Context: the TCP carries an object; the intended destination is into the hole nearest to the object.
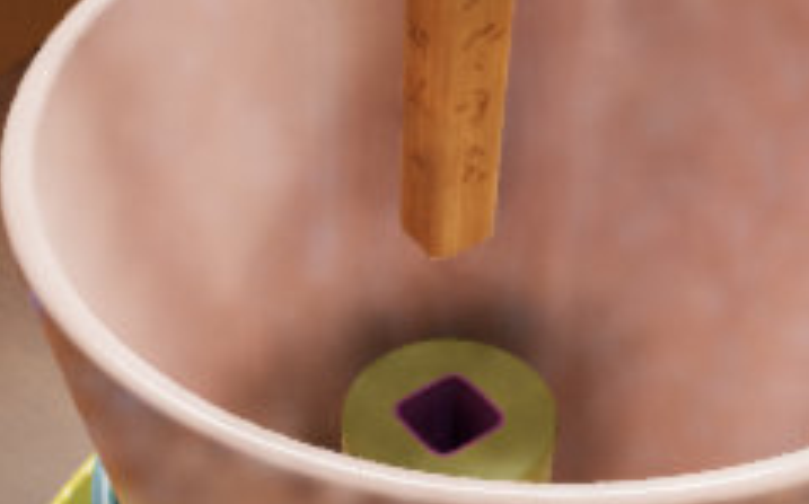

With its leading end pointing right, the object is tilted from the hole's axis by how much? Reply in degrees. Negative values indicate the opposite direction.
0
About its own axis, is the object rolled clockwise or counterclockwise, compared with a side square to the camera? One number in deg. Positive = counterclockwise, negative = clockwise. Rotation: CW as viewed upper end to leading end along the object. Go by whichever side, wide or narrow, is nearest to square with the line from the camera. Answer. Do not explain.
35
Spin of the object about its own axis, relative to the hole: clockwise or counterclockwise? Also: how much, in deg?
Clockwise, 5 degrees
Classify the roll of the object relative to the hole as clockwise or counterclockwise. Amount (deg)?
Clockwise, 5 degrees
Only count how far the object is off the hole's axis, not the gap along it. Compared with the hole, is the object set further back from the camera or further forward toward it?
Further back
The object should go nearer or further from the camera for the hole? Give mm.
Nearer, 4.6 mm.
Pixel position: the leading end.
(445, 232)
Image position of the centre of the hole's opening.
(448, 414)
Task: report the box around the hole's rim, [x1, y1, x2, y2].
[390, 371, 508, 458]
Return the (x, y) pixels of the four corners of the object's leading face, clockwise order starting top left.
(393, 225), (456, 198), (498, 239), (433, 267)
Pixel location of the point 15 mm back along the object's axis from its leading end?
(452, 94)
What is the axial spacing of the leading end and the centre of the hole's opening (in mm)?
20.3 mm
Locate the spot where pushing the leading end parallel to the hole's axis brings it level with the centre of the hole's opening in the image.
(437, 381)
